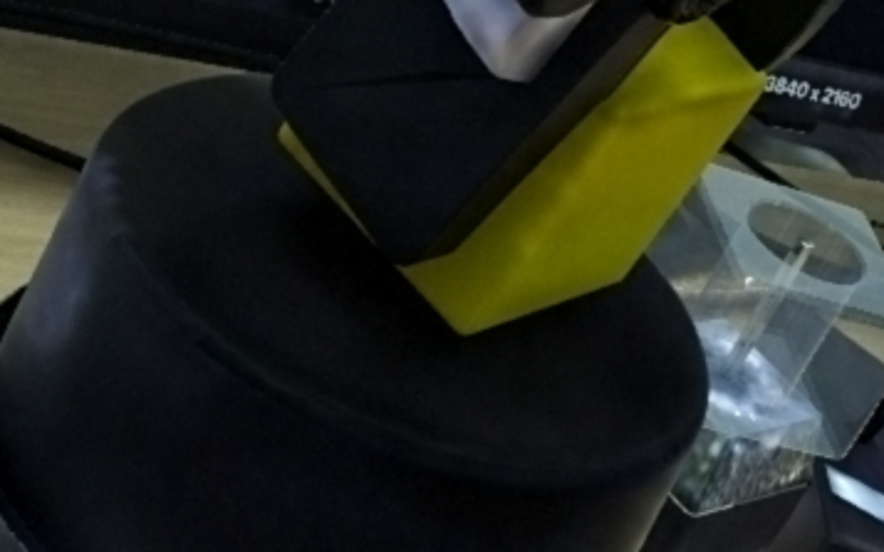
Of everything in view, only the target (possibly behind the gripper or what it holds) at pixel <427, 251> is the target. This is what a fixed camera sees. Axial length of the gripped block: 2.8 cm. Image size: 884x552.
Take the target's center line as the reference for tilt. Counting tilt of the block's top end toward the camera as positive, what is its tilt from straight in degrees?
4.5°
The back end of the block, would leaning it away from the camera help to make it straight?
Yes
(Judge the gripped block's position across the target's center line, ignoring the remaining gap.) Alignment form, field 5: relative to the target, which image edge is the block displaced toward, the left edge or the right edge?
Right edge
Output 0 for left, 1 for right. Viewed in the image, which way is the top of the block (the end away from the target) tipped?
1
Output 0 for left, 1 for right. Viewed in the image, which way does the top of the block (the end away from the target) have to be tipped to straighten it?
0
